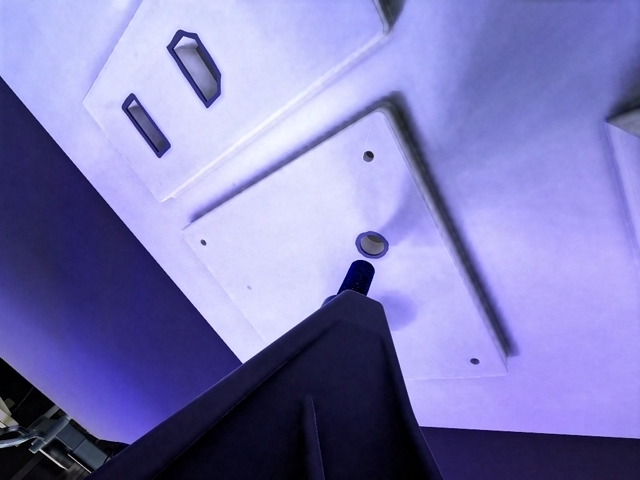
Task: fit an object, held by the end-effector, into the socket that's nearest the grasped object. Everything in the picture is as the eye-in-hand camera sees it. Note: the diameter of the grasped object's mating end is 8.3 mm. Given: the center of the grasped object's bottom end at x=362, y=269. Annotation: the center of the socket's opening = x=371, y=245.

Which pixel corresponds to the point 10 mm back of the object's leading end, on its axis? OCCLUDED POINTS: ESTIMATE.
x=354, y=288
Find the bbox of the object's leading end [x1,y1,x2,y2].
[350, 258, 375, 278]
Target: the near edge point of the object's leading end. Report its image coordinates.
x=366, y=260
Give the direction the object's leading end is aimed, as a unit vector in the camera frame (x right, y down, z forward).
[0.37, -0.52, 0.77]
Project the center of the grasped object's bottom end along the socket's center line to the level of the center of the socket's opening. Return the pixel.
x=371, y=249
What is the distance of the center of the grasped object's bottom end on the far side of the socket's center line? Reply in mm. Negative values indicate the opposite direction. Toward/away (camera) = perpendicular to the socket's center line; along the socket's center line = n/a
2
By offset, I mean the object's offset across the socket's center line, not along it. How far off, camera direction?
2 mm too far from the camera.
